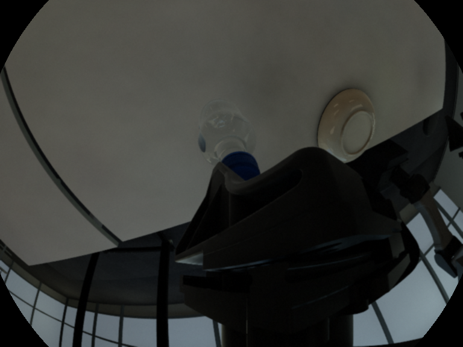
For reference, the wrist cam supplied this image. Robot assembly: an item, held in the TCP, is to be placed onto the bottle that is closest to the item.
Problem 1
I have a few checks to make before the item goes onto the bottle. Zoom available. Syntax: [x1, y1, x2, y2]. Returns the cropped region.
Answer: [170, 120, 270, 220]
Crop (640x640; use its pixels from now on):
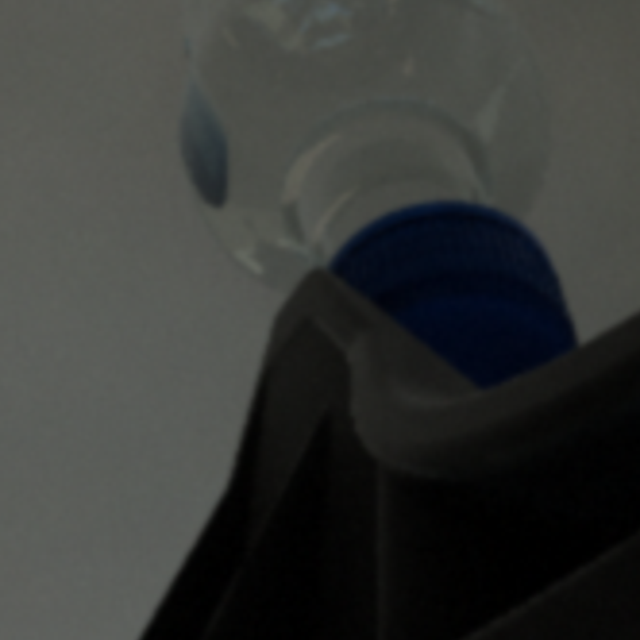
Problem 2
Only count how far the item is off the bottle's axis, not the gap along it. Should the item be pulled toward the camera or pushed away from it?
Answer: pulled
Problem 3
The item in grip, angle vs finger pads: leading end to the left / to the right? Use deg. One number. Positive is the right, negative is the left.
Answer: 2
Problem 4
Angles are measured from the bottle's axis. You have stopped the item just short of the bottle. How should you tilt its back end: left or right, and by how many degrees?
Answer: Right, 4°
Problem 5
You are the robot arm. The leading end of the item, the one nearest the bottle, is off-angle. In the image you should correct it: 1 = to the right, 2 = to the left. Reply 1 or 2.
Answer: 2
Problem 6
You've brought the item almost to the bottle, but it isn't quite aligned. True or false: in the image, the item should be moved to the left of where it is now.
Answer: True
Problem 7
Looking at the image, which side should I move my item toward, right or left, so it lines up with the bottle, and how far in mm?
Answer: Left, 1.7 mm
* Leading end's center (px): (437, 302)
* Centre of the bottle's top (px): (406, 253)
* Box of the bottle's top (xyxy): [311, 166, 499, 334]
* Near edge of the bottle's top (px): (377, 171)
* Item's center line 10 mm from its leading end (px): (448, 351)
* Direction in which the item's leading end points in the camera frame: [-0.11, -0.64, 0.76]
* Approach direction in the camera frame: [-0.15, -0.56, 0.82]
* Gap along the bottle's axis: 9.2 mm
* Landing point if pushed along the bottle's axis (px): (424, 267)
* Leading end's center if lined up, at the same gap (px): (418, 288)
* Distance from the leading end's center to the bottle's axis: 3.5 mm
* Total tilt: 6°
